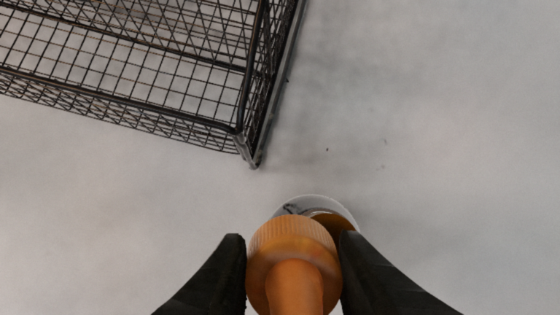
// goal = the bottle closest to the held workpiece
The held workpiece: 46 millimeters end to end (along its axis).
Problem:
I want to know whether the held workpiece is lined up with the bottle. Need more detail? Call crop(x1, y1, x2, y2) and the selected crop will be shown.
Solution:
crop(160, 95, 380, 315)
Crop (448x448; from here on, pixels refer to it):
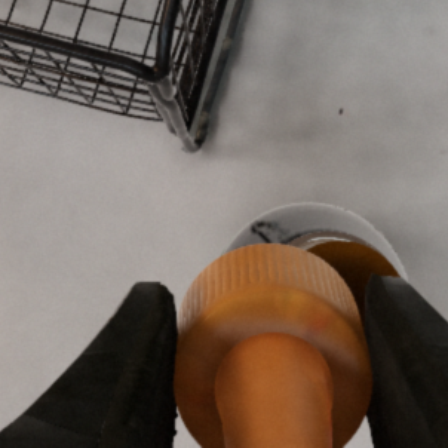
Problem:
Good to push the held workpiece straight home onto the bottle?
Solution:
Not yet. Swing the held workpiece's back end 21° up in the image, pivoting on its leading end. Shift the held workpiece 14.0 mm right and 3.2 mm up in the image. Then guide it straight on.
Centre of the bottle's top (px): (341, 309)
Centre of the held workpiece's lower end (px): (268, 329)
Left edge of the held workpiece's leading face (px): (176, 330)
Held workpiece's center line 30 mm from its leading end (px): (276, 423)
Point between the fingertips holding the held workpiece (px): (270, 328)
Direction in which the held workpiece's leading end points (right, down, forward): [-0.01, -0.14, 0.99]
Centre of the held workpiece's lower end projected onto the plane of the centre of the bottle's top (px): (266, 327)
